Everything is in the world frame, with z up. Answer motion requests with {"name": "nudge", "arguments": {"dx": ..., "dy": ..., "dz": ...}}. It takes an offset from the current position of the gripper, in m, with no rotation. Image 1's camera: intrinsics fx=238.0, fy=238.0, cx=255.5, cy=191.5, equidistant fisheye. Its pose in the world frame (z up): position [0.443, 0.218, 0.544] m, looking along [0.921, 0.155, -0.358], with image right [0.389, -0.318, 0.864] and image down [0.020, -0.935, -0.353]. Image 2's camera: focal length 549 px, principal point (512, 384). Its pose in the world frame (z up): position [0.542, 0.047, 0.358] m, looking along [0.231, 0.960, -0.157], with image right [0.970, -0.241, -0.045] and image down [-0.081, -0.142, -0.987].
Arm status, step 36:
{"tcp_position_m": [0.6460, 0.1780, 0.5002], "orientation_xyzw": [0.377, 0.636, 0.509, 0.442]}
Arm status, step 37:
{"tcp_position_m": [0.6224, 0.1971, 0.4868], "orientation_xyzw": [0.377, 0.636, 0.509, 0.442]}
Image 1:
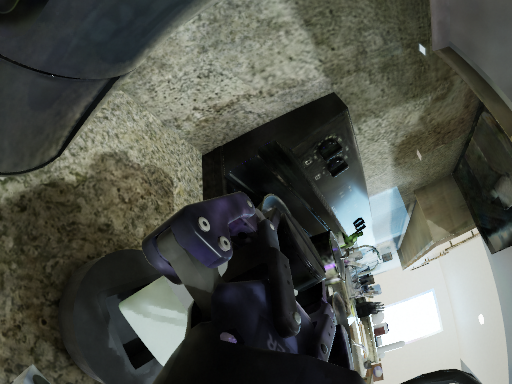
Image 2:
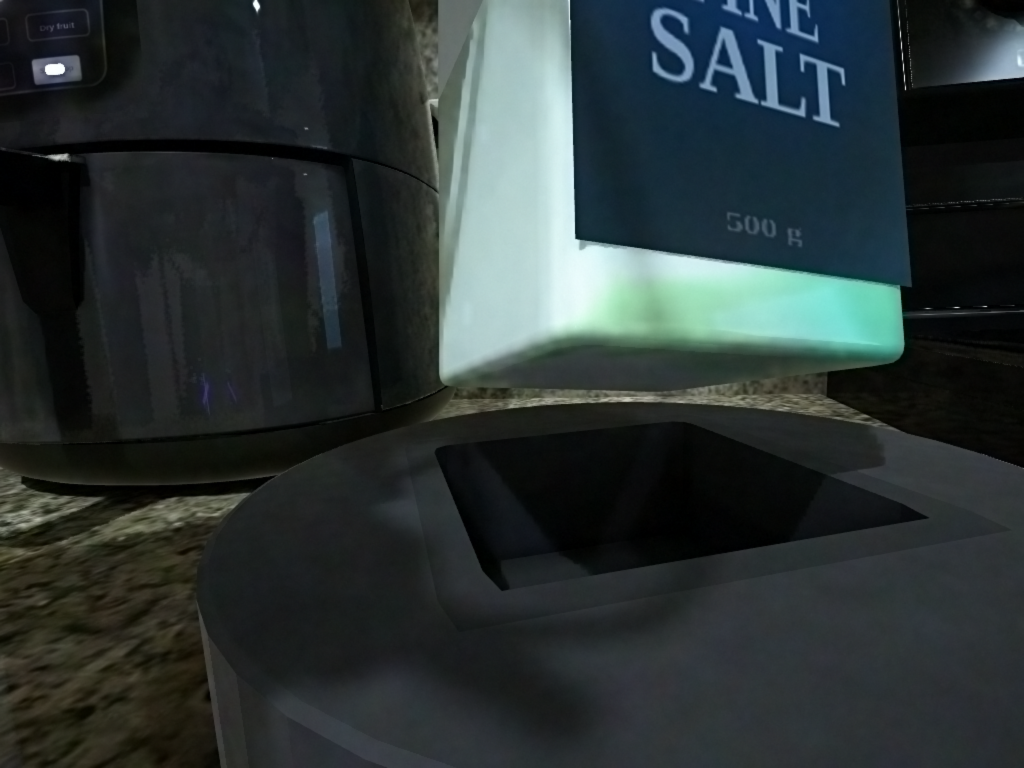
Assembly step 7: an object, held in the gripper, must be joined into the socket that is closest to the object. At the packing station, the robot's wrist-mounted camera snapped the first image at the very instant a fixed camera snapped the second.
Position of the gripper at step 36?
[0.6460, 0.1780, 0.5002]
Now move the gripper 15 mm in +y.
{"name": "nudge", "arguments": {"dx": 0.0000, "dy": 0.0150, "dz": 0.0000}}
